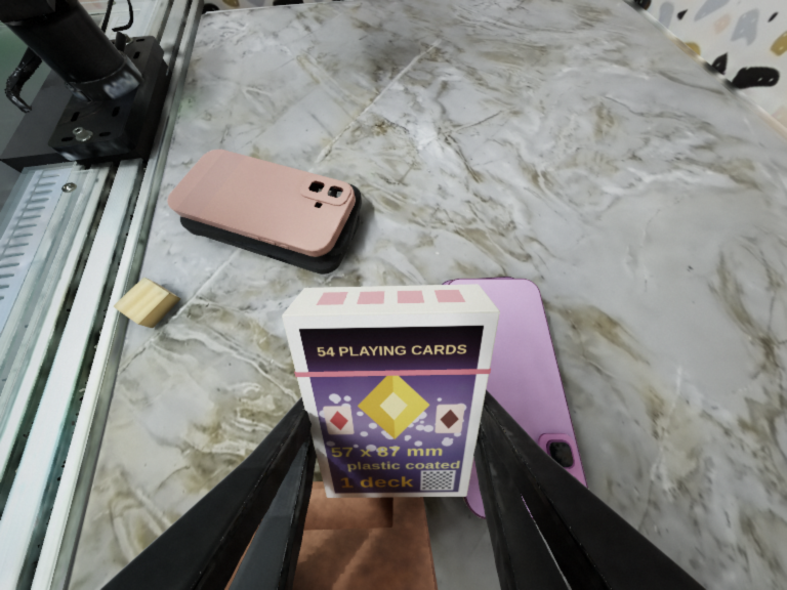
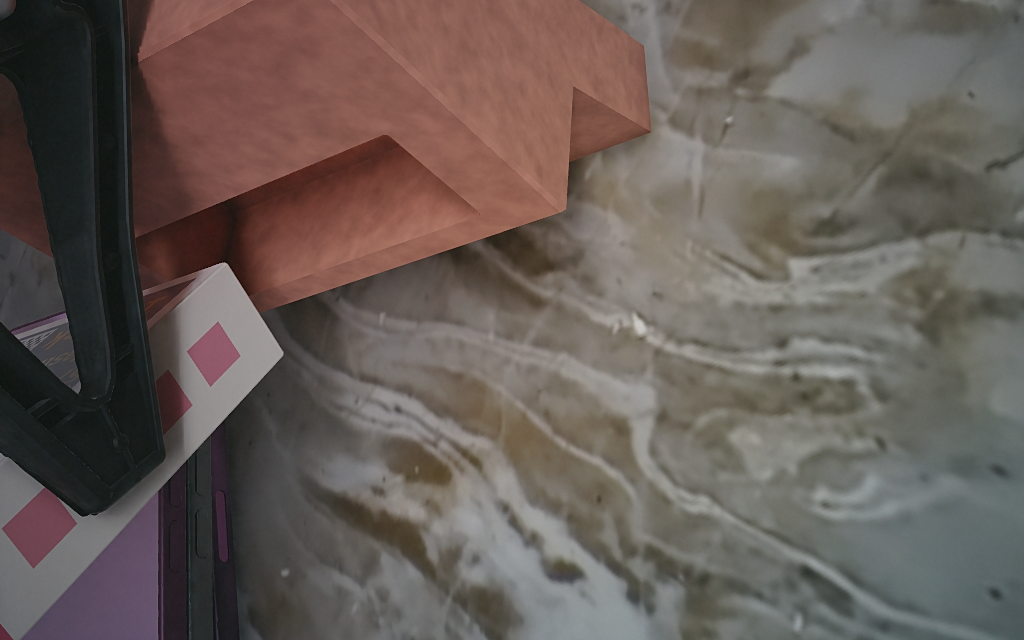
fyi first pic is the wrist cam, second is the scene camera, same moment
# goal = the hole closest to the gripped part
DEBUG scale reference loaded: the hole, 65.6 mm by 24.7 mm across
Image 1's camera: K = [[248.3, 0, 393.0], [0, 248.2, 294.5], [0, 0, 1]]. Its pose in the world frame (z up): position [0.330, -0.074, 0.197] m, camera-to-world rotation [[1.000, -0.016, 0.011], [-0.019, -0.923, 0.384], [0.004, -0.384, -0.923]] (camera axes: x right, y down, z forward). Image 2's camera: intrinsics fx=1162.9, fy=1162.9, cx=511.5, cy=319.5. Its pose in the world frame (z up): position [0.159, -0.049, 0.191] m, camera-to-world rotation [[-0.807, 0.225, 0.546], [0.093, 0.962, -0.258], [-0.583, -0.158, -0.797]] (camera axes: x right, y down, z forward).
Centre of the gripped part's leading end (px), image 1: [396, 473]
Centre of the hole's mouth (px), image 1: [321, 507]
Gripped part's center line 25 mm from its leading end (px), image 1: [395, 437]
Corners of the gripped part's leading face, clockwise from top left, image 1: [336, 453], [456, 451], [467, 497], [326, 498]
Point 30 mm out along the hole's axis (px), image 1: [321, 438]
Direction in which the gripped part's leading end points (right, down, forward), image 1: [0.02, 0.91, 0.42]
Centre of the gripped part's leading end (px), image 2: [142, 343]
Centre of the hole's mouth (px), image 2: [289, 231]
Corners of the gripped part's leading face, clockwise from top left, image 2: [13, 334], [227, 259], [286, 353], [71, 413]
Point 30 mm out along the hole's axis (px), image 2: [259, 386]
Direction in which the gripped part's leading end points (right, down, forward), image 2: [0.36, -0.53, 0.77]
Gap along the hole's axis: 13.5 mm
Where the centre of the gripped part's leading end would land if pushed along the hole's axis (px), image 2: [158, 281]
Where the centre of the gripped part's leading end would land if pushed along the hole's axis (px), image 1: [397, 504]

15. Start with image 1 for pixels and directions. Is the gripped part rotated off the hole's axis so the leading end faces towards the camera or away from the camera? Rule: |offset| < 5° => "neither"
Away

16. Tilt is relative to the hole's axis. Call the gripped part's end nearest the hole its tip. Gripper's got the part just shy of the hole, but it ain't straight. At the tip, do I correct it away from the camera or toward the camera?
Toward

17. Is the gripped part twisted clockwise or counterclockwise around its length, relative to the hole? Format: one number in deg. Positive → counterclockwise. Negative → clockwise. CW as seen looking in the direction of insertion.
-1

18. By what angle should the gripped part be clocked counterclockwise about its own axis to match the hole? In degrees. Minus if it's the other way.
1

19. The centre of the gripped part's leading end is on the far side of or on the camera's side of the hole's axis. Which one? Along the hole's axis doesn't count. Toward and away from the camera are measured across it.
Camera's side

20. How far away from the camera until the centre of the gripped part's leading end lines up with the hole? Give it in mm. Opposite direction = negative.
5.4

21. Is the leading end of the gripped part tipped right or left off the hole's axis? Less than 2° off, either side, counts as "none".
Right

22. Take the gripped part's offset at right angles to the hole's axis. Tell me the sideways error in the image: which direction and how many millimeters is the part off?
Right, 34.3 mm

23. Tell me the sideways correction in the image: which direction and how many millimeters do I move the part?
Left, 34.3 mm

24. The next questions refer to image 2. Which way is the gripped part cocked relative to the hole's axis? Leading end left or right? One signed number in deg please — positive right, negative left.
24

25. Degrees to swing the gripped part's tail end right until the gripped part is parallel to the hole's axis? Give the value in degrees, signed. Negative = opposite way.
24

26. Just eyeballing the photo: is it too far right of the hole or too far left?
It's too far left.
